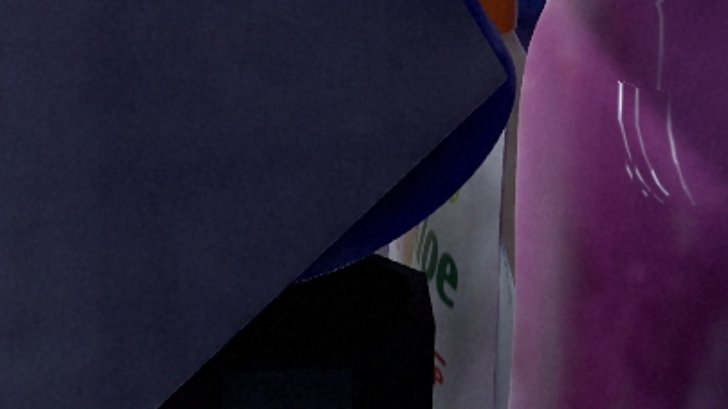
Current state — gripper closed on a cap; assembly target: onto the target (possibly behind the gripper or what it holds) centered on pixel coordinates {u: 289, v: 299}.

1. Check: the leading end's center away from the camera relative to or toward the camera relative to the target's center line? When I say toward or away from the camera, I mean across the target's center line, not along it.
away
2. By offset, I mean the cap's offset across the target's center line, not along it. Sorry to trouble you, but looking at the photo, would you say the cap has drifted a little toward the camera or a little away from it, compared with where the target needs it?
away
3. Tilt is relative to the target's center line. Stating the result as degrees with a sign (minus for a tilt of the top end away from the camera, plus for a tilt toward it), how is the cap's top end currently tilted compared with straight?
+13.1°
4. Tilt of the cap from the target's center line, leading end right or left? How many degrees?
right, 27.9°
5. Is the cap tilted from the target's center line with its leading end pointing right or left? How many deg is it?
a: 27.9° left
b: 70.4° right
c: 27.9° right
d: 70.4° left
c
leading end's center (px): (337, 148)
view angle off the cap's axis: 60.2°
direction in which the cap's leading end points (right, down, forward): [0.40, 0.67, 0.63]
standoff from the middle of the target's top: 11.5 mm
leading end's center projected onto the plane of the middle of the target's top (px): (337, 290)
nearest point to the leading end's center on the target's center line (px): (287, 155)
